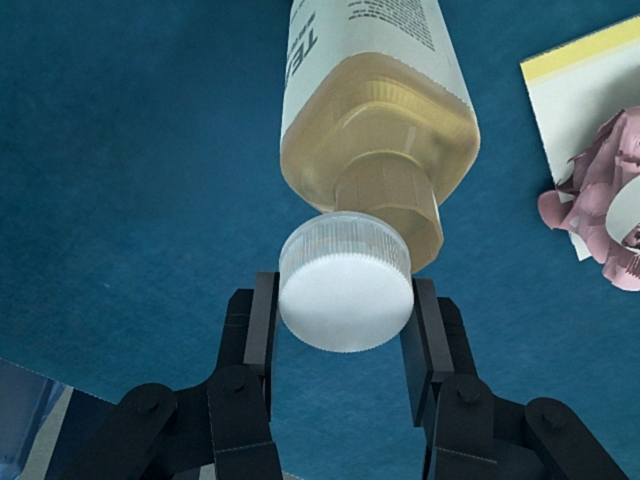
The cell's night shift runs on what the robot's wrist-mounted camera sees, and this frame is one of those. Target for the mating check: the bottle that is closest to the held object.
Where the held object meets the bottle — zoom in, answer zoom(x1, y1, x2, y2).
zoom(160, 110, 480, 430)
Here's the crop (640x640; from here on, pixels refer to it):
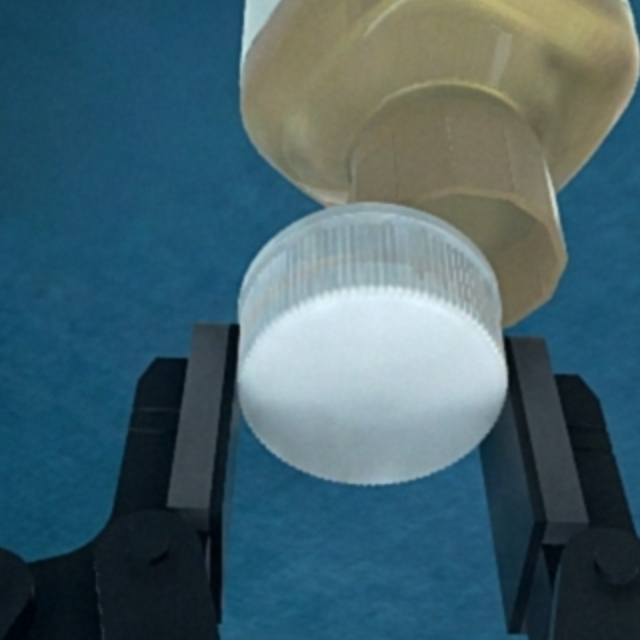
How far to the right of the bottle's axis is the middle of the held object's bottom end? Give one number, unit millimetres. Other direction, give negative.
-13
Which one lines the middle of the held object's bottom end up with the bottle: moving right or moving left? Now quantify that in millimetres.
Right, 13 mm
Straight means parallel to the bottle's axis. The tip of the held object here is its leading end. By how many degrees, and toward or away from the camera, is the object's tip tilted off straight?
9 degrees, away from the camera.
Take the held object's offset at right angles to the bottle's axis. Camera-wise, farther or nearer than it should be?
Farther
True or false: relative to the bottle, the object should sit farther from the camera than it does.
False
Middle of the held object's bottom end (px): [368, 309]
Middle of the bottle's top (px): [457, 267]
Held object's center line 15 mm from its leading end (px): [371, 378]
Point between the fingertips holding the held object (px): [365, 401]
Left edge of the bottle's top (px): [349, 275]
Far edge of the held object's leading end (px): [378, 404]
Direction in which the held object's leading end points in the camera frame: [0.01, -0.59, 0.80]
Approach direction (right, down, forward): [0.00, -0.71, 0.71]
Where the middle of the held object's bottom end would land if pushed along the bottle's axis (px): [367, 278]
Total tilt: 9°
